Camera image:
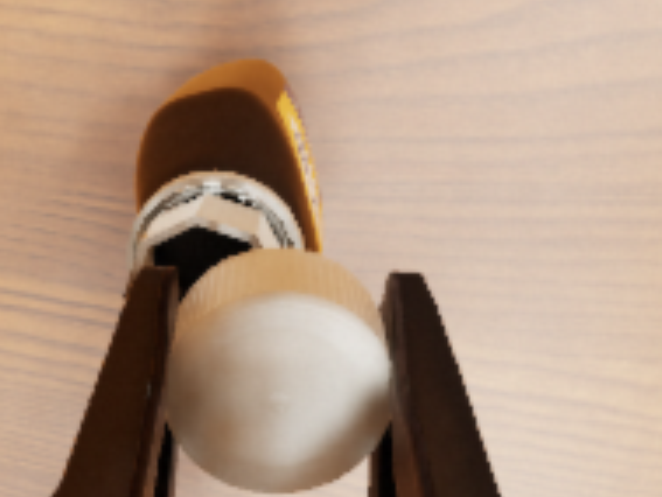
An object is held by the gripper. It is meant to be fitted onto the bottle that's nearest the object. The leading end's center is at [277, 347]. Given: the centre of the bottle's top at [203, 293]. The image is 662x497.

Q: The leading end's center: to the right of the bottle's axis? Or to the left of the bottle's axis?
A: Right

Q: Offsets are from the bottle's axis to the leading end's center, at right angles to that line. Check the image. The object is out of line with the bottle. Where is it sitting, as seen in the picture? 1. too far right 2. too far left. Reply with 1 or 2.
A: 1

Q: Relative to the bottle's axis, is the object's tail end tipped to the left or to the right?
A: Right

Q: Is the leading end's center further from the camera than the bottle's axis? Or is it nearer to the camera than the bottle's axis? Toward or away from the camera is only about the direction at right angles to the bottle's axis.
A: Further

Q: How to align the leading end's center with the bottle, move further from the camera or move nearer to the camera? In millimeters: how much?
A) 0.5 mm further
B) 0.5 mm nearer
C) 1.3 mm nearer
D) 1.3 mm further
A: C
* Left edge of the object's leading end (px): [173, 325]
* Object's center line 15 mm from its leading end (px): [278, 400]
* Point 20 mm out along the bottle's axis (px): [182, 351]
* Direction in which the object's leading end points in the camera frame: [0.10, -0.32, 0.94]
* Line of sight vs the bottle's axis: 23°
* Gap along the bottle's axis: 9.7 mm
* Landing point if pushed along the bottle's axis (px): [281, 320]
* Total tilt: 4°
